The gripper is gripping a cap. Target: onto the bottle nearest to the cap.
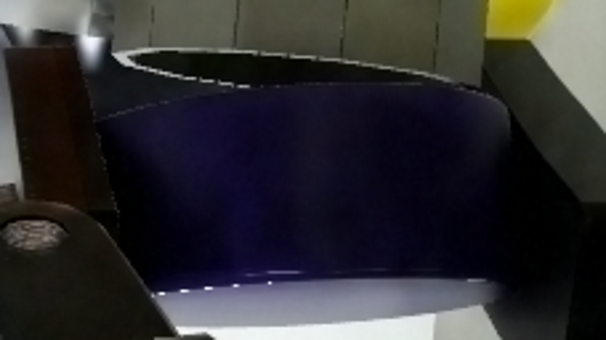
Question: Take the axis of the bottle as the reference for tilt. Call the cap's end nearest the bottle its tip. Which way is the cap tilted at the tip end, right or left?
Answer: Left
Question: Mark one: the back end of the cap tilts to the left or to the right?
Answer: right
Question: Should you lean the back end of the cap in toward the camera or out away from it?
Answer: away
